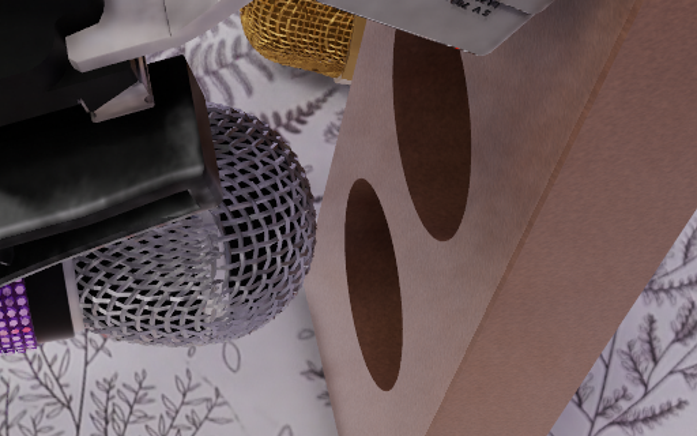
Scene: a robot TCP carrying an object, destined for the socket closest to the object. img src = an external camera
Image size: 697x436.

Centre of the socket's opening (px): (428,113)
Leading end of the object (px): (314,207)
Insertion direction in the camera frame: [0.95, -0.12, 0.27]
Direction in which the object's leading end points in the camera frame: [0.97, -0.15, 0.20]
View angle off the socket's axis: 73°
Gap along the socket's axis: 26 mm
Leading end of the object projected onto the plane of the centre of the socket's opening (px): (430,194)

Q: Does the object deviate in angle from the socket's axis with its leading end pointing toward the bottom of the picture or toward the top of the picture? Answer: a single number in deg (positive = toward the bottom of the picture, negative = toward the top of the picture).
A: -2

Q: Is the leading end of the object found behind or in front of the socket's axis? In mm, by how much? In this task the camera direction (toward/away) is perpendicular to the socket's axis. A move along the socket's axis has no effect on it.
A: Behind, 5 mm

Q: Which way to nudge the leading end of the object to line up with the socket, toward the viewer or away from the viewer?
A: Toward

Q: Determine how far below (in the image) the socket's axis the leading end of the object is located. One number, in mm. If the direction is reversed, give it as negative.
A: 17

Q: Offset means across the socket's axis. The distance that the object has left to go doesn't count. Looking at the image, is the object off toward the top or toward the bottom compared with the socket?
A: It's off toward the bottom of the image.

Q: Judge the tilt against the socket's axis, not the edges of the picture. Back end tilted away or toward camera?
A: away

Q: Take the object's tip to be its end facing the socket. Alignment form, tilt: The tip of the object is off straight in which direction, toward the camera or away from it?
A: The tip is off straight by 4° toward the camera.
